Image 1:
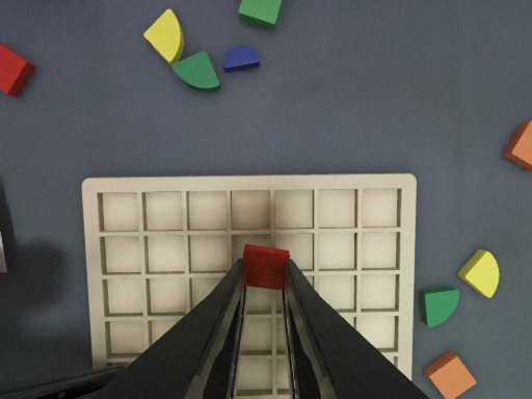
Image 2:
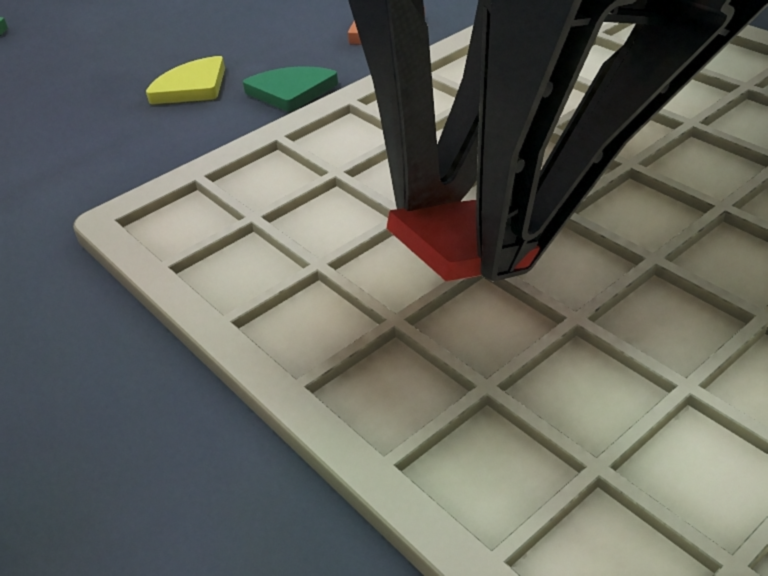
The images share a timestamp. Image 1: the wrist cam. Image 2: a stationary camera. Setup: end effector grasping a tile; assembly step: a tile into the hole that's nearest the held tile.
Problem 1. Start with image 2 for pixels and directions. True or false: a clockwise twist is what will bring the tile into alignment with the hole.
False
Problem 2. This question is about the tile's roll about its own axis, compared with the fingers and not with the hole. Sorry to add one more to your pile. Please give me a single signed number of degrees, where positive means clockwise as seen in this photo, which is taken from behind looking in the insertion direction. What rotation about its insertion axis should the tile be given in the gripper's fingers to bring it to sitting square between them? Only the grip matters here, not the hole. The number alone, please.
-10
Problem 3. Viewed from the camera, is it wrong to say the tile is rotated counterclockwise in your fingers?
Yes
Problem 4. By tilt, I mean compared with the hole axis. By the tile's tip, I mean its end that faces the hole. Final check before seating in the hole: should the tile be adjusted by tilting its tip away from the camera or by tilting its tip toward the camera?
It should be adjusted by tilting its tip 12° away from the camera.
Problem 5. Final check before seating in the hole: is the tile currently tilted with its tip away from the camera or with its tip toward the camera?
It is tilted with its tip 12° toward the camera.
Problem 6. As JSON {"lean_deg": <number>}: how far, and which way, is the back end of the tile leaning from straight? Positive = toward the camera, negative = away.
{"lean_deg": -12}
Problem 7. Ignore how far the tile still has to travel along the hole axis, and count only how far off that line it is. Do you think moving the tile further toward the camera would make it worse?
No
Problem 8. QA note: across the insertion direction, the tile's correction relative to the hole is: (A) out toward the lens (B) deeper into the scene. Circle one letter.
A
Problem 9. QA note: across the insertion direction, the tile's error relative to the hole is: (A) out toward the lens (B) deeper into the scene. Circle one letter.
B
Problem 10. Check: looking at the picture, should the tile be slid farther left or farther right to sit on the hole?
Farther right
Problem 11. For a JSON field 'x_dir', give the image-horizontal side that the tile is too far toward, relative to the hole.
left
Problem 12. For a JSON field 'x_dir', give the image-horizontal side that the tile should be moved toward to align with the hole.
right
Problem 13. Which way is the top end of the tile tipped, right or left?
It's tipped right.
